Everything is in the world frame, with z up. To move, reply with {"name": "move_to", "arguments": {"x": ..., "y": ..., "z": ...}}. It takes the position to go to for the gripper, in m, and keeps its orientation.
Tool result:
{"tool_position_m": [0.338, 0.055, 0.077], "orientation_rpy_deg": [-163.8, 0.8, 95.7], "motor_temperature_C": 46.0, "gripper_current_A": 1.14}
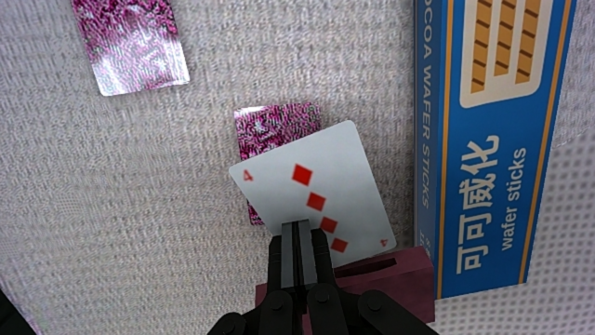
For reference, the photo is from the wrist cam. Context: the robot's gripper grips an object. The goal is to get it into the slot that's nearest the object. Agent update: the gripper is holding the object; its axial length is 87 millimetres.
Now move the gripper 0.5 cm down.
{"name": "move_to", "arguments": {"x": 0.338, "y": 0.055, "z": 0.072}}
